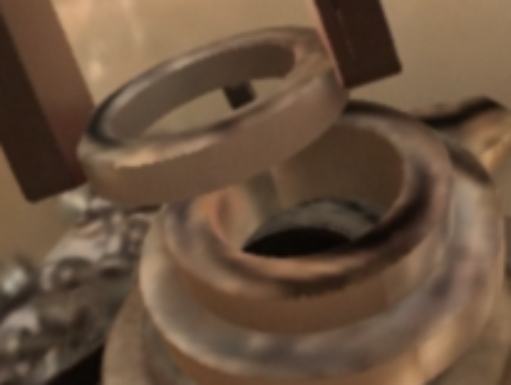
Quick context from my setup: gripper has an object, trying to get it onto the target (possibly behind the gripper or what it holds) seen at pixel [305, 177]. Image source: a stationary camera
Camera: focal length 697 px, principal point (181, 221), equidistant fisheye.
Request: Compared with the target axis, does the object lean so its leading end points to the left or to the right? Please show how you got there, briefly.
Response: Leading end at (216, 124)
10 mm back along its center line: (187, 55)
If it were straight, that would be at (192, 57)
The difference has a component of 4.9 px to the left
At about 8.1 px/mm, that's 4.9 / 8.1 = 0.6 mm
Its rear end leans asin(0.6 / 10) = 3° that way, so its leading end points to the right
Final answer: Right
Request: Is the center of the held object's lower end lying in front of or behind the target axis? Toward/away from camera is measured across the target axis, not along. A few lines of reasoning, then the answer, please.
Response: Leading end at (216, 124), target at (305, 177)
Gap along the axis ≈ 3.2 mm
Pushed straight on, it lands at (223, 144)
Its miss has a component of 56.0 px away from the viewer
Scale that way ≈ 4.45 px/mm
Offset = 56.0 / 4.45 = 12.6 mm
Final answer: Behind
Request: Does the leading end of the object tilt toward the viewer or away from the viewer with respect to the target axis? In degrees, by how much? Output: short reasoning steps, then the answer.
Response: Leading end at (216, 124)
10 mm back along its center line: (187, 55)
If it were straight, that would be at (192, 57)
The difference has a component of 4.3 px away from the viewer
At about 3.25 px/mm, that's 4.3 / 3.25 = 1.3 mm
Its rear end leans asin(1.3 / 10) = 7° that way, so its leading end points toward the viewer
Final answer: Toward, 7°
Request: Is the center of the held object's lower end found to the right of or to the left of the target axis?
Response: Left
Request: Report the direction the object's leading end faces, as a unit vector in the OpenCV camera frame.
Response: [0.38, 0.80, 0.47]
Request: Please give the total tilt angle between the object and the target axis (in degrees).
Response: 8°
